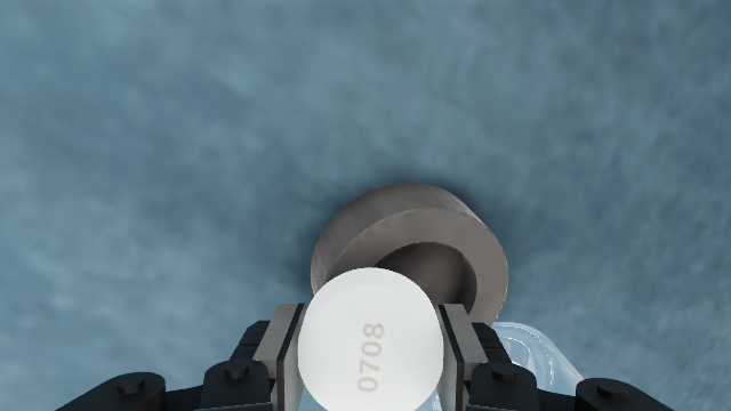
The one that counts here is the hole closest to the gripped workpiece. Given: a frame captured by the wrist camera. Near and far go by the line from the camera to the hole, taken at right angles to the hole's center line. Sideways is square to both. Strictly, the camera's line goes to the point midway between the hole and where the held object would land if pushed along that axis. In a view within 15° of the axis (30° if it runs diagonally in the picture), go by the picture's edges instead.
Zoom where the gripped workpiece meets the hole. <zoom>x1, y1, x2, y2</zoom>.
<zoom>180, 21, 570, 411</zoom>
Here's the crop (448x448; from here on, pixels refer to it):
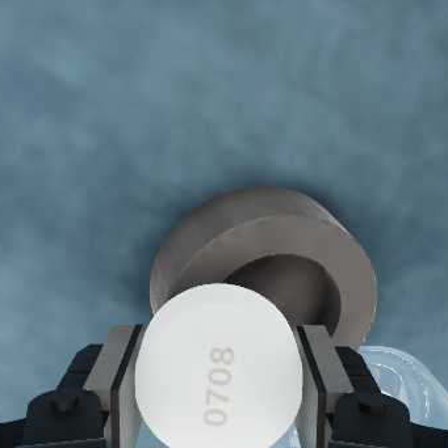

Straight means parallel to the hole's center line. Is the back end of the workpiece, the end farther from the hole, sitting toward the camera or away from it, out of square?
Toward the camera

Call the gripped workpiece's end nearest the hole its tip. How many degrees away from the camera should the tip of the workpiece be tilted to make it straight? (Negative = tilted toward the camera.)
-17°

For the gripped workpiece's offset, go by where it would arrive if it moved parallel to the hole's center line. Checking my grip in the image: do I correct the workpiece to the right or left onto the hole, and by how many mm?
Right, 15.9 mm

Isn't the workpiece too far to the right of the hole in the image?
No

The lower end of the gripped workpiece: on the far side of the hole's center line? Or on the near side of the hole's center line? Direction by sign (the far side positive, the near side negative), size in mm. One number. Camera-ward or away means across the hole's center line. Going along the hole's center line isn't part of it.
-7.0

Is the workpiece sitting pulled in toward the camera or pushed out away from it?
Pulled in toward the camera, 7.0 mm.

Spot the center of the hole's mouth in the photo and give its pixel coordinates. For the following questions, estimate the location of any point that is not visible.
[273, 318]

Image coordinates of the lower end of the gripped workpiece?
[218, 355]

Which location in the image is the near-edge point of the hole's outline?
[247, 263]

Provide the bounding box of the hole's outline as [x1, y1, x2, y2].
[202, 254, 340, 378]

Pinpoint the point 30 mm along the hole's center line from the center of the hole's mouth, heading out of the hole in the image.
[317, 393]

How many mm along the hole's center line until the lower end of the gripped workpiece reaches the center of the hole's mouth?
12.0 mm

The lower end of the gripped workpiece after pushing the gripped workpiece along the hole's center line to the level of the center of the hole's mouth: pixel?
[207, 327]

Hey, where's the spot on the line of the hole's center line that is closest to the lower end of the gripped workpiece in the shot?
[289, 345]
